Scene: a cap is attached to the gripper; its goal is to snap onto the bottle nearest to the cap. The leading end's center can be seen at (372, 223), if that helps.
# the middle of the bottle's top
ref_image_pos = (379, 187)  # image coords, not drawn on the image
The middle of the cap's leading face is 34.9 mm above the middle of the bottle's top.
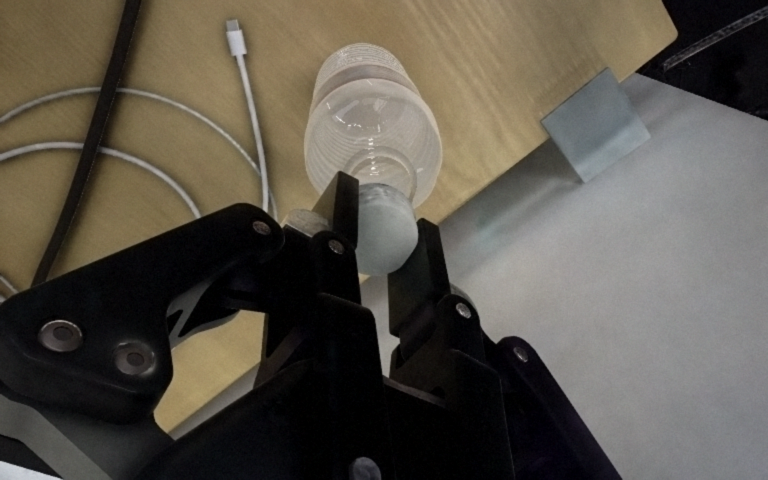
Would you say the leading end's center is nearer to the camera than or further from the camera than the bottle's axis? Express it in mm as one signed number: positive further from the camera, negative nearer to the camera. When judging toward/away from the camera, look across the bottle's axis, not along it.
-2.0
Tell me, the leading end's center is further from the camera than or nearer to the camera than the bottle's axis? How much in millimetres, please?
Nearer, 2.0 mm
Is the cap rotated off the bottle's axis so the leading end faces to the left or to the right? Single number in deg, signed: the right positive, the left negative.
-3
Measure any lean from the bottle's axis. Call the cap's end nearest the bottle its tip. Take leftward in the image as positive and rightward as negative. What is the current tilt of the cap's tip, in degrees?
3°
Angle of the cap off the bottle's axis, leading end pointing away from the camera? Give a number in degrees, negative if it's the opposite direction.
1
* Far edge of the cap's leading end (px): (378, 261)
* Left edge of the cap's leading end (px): (329, 231)
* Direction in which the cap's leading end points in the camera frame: [-0.13, -0.45, 0.89]
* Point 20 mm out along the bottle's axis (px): (383, 208)
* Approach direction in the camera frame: [-0.08, -0.47, 0.88]
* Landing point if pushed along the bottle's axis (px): (367, 184)
